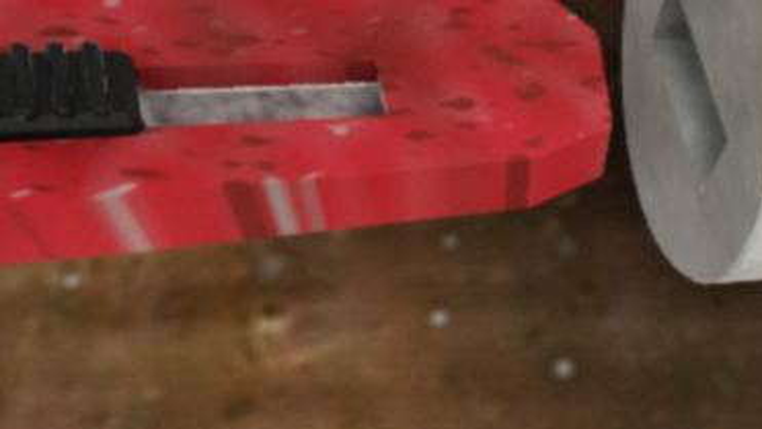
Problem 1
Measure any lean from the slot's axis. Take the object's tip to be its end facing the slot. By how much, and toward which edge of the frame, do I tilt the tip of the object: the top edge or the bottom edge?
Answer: 3.9° toward the bottom edge

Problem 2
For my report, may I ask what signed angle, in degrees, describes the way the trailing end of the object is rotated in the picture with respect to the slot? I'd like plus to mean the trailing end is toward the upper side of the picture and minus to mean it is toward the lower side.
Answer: -3.9°

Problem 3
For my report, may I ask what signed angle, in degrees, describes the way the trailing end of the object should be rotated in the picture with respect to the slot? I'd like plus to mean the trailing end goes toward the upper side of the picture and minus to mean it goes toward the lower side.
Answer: +3.9°

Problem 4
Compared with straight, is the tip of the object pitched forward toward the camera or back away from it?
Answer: The tip is pitched forward toward the camera.

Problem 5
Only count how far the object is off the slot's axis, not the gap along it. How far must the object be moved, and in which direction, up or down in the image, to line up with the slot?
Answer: 0.8 mm up

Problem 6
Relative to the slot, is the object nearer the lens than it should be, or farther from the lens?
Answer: Farther
